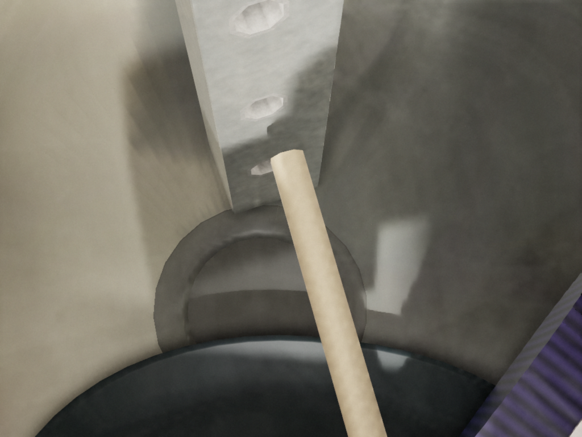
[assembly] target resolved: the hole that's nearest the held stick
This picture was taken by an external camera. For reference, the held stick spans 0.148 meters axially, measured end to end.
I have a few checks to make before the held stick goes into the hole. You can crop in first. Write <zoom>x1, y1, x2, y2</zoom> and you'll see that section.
<zoom>120, 20, 340, 240</zoom>
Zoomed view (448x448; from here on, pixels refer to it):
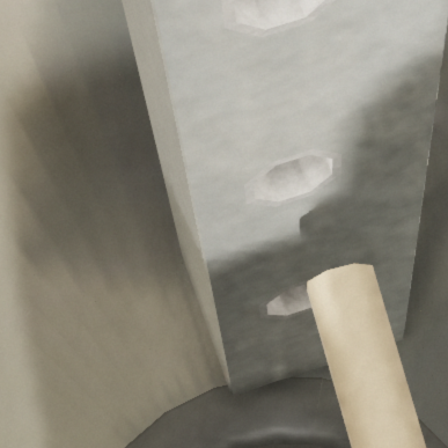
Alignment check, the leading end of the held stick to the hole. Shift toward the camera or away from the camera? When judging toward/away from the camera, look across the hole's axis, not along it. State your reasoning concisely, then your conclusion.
Leading end at x=339, y=278, hole at x=293, y=178
Gap along the axis ≈ 15.9 mm
Pushed straight in, it lands at x=305, y=187
Its miss has a component of 12.6 px away from the camera
Scale that way ≈ 2.75 px/mm
Offset = 12.6 / 2.75 = 4.6 mm
=> Toward
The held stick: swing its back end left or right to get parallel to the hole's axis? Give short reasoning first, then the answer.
Leading end at x=339, y=278
20 mm back along its center line: x=375, y=401
If it were straight, that would be at x=385, y=396
The difference has a component of 11.0 px left
At about 6.76 px/mm, that's 11.0 / 6.76 = 1.6 mm
Its back end leans asin(1.6 / 20) = 5° that way, so its leading end points right
=> Right
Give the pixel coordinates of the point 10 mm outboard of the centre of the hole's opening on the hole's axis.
x=315, y=236
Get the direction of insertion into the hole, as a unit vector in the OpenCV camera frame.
[-0.34, -0.90, 0.28]
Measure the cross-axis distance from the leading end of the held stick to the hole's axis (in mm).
4.7 mm
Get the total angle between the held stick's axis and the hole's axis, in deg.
5°
